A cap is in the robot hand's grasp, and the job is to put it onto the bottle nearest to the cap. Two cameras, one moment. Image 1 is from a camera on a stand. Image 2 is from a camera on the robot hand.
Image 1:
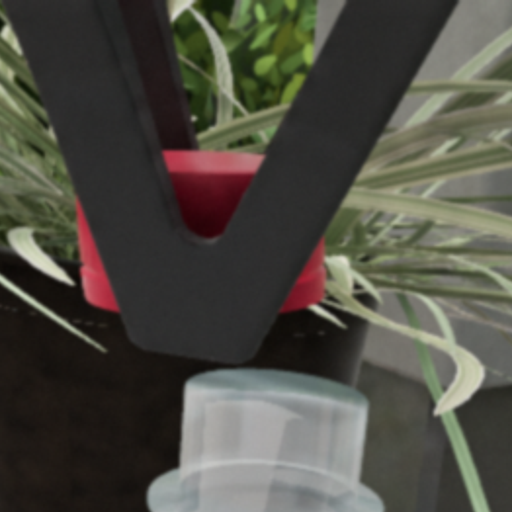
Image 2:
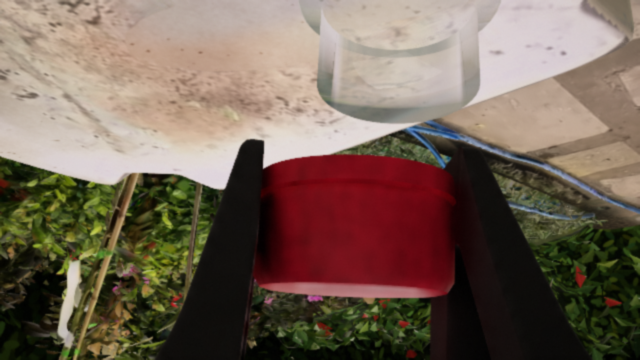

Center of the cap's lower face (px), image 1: (208, 293)
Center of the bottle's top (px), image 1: (278, 393)
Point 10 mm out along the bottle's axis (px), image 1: (285, 323)
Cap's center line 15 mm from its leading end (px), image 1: (202, 182)
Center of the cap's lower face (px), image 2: (355, 181)
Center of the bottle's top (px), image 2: (397, 88)
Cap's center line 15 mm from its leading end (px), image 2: (353, 273)
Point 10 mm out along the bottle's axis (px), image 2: (396, 147)
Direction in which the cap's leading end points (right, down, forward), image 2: [0.04, -0.97, 0.24]
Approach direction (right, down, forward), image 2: [0.05, -0.93, 0.35]
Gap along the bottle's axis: 11.8 mm
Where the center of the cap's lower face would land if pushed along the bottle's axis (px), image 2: (357, 116)
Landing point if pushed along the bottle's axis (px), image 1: (202, 375)
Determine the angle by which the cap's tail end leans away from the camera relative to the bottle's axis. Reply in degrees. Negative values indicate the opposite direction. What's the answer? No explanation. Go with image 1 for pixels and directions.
-0.6
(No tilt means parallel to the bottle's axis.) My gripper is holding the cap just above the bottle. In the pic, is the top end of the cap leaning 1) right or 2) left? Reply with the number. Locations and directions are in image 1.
2
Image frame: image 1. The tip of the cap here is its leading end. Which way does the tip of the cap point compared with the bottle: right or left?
Right
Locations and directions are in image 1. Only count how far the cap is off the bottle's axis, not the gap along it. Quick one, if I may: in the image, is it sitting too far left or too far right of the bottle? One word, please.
left
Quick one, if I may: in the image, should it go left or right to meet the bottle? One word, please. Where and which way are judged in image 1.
right
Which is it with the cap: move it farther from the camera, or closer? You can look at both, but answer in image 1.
Move it closer to the camera, 5.5 mm.
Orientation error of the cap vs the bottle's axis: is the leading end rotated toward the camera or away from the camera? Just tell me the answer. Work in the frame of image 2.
Toward
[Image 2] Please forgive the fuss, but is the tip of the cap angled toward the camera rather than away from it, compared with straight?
Yes
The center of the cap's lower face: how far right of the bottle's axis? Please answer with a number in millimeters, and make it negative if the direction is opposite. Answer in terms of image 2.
-6.3
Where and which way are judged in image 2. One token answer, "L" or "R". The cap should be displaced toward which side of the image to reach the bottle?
R
